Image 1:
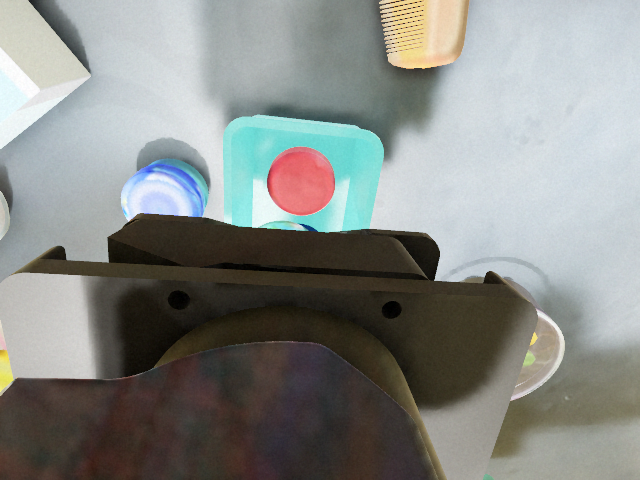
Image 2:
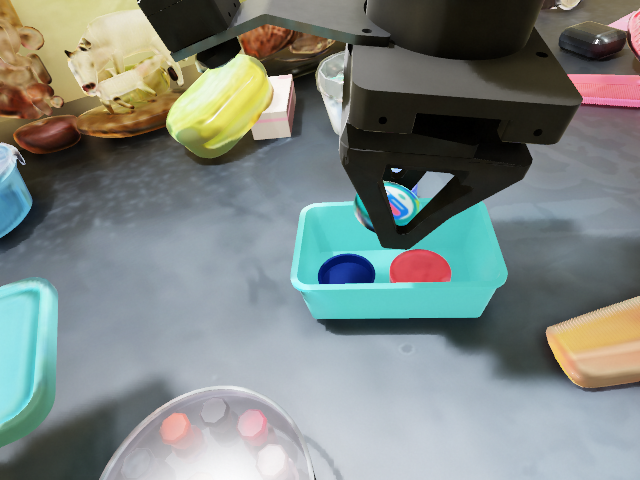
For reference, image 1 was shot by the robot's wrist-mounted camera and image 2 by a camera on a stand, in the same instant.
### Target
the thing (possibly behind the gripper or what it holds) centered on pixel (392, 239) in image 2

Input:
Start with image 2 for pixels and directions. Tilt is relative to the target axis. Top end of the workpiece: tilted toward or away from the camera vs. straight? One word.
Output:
toward
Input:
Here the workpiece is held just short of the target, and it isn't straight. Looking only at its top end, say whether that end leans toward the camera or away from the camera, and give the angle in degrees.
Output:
Toward the camera, 3°
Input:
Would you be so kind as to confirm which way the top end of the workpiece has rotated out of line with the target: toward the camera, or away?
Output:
Toward
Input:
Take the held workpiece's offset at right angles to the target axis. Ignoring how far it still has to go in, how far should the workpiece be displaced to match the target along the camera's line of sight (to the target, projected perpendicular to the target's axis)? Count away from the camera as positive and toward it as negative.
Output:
-5.3 mm
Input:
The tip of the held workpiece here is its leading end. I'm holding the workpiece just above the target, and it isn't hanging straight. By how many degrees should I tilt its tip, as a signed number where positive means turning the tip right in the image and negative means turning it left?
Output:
16°
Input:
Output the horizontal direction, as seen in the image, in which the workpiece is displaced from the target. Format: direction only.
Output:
left
